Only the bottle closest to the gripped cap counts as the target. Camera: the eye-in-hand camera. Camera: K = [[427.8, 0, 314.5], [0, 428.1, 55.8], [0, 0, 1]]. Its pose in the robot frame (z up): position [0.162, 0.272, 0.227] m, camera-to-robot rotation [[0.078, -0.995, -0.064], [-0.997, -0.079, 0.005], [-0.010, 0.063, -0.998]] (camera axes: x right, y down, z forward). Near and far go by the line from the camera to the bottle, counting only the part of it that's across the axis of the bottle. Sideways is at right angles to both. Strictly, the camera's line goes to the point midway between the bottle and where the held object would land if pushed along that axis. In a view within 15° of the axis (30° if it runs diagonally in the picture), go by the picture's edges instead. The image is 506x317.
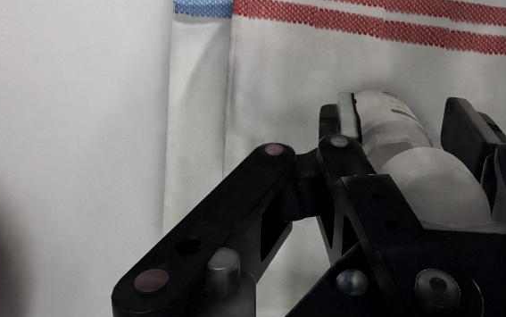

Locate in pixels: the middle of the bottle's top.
(396, 174)
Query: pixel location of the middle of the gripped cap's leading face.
(423, 205)
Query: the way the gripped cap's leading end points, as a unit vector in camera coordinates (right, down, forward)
[0.00, 0.03, 1.00]
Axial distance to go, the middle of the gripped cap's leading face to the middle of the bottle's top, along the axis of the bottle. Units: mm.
30.1 mm
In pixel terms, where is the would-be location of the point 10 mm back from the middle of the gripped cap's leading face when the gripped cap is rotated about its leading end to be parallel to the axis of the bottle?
(432, 220)
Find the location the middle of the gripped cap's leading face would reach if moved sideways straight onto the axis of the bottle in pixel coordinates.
(415, 209)
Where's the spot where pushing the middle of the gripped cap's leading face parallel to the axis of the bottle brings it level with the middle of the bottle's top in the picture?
(403, 171)
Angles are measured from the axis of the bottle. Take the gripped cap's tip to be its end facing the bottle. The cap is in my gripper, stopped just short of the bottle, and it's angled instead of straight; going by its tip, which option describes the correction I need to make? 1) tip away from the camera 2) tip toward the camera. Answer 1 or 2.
2
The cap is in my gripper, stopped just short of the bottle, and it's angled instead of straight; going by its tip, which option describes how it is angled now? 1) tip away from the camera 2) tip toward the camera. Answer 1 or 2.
1
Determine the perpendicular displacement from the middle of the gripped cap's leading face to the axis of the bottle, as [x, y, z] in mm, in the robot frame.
[-1.5, 2.2, 0.0]
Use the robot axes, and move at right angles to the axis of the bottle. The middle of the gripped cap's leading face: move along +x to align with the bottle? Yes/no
No
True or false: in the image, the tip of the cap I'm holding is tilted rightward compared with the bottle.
False
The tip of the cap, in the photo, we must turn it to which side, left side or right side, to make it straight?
right
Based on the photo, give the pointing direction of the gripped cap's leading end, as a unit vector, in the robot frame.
[-0.09, 0.01, -1.00]
